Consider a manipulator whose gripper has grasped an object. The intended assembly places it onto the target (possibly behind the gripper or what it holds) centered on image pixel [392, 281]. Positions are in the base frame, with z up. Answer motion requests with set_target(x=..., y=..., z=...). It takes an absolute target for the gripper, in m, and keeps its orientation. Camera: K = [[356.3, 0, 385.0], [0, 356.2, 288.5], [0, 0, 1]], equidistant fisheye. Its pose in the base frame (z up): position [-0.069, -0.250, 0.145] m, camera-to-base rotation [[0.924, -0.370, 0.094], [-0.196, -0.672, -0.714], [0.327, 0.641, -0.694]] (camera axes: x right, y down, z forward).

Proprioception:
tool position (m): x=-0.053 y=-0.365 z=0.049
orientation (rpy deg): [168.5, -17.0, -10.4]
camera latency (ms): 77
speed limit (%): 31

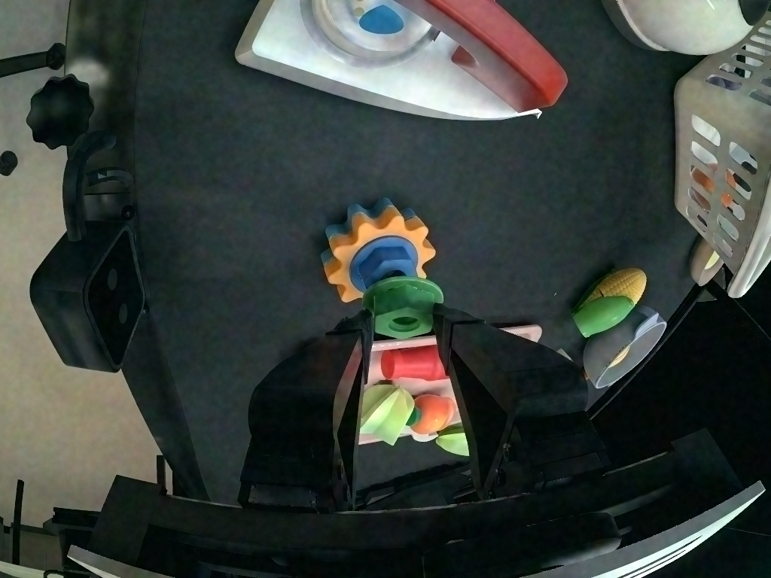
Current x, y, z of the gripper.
x=-0.053 y=-0.365 z=0.049
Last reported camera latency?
77 ms
